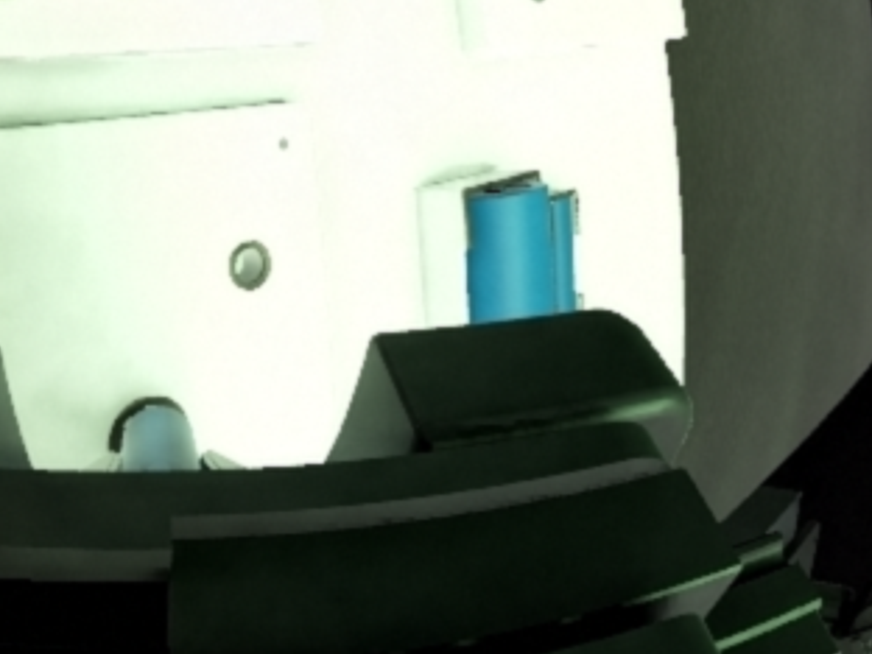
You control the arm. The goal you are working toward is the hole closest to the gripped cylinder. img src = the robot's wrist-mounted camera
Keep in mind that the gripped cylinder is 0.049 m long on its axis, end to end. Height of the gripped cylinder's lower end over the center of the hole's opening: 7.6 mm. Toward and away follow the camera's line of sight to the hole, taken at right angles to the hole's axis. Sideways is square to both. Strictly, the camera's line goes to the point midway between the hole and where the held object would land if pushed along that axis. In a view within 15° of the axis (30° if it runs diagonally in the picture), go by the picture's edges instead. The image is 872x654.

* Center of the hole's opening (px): (150, 439)
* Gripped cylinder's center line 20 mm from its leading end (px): (159, 465)
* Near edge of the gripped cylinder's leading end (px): (130, 418)
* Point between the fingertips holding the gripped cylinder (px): (156, 468)
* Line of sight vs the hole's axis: 33 degrees
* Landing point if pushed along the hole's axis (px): (143, 430)
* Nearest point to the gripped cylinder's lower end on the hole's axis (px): (166, 448)
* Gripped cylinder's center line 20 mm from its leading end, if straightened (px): (204, 464)

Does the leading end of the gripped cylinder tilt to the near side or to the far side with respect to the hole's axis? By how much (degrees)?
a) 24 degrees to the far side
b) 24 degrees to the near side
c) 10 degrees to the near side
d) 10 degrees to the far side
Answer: a

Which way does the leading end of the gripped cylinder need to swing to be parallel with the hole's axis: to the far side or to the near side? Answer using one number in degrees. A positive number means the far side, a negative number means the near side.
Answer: -24

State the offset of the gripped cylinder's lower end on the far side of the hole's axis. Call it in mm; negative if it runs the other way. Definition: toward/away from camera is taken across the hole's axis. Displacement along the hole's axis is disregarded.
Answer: -3

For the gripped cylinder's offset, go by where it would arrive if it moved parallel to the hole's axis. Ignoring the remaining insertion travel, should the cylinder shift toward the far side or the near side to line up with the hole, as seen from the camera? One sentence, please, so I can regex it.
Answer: It should shift toward the far side.

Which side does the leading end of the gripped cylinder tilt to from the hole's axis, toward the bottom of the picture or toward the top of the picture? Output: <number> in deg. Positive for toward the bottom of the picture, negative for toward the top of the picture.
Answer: -14

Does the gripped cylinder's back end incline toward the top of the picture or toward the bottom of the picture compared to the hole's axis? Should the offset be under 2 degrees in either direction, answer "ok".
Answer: Down
